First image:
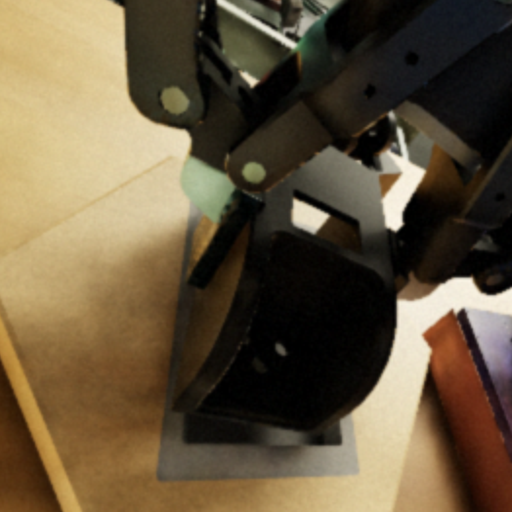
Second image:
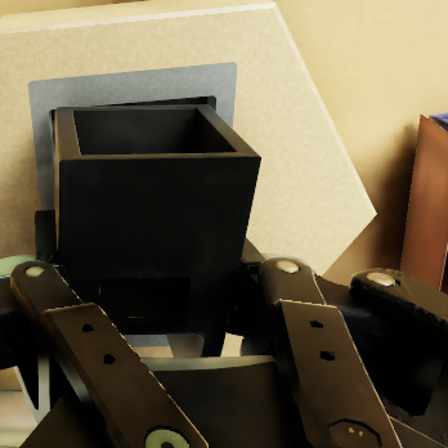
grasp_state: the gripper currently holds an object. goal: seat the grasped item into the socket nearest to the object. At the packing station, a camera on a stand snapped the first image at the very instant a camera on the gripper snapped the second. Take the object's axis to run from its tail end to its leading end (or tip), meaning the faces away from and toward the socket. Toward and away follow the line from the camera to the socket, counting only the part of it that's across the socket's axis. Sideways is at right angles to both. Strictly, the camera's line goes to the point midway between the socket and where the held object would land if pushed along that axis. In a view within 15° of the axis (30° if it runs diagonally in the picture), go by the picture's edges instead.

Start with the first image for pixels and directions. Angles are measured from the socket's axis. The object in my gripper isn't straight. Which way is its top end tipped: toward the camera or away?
Away from the camera.
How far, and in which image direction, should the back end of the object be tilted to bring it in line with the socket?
3° to the left
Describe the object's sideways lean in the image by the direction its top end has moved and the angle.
Right, 3°
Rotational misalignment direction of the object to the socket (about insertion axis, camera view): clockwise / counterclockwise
clockwise
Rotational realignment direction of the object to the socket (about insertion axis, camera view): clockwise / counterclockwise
counterclockwise
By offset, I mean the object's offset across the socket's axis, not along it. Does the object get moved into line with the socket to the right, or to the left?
right
